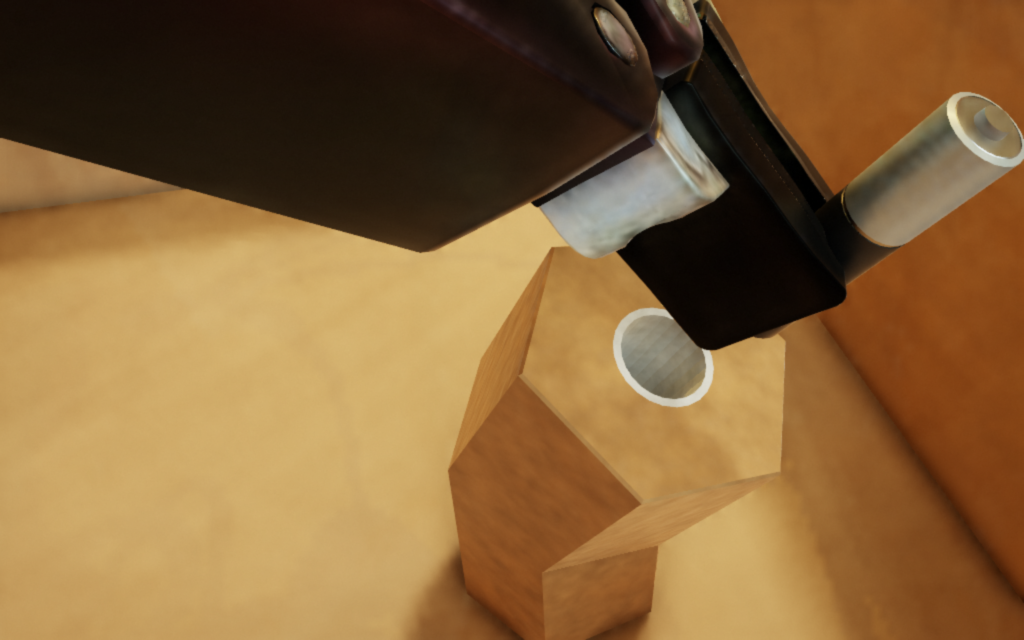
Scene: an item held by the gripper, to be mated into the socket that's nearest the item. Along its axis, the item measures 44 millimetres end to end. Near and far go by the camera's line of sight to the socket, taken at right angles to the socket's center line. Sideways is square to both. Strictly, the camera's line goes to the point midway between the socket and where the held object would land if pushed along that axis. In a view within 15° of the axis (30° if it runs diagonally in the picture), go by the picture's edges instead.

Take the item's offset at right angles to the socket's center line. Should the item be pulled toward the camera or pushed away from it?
pulled
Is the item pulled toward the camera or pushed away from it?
pushed
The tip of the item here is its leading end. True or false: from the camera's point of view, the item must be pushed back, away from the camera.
False
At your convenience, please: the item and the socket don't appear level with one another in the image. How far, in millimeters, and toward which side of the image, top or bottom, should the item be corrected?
Toward the top, 4 mm
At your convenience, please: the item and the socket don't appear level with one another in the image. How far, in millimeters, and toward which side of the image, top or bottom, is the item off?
Toward the bottom, 4 mm
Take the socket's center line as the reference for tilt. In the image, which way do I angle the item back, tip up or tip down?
Tip down
